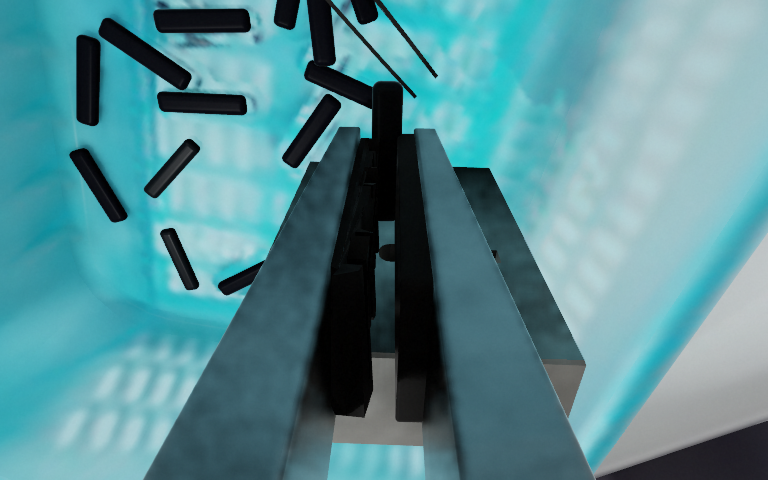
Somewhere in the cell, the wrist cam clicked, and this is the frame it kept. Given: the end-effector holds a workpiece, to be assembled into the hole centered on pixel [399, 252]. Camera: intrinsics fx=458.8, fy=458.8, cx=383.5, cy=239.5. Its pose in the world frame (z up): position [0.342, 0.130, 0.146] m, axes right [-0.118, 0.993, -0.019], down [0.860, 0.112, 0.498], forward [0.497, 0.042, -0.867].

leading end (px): (385, 219)

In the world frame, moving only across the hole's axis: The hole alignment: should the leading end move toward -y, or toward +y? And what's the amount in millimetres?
+y, 3.4 mm

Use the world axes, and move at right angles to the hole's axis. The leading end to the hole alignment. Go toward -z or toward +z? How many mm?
-z, 7.1 mm
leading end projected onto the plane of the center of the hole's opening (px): (383, 270)
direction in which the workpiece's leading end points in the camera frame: [-0.02, 0.86, 0.50]

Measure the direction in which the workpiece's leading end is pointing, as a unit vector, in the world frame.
[0.99, 0.10, -0.01]
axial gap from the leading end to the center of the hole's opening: 11.9 mm

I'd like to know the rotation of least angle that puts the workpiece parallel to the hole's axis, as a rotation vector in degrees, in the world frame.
[0, 0, -1]

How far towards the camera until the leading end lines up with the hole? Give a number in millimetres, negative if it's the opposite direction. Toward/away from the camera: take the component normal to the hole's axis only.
-7.2

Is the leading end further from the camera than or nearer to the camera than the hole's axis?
nearer

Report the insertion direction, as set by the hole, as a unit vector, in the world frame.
[1.00, 0.09, 0.00]
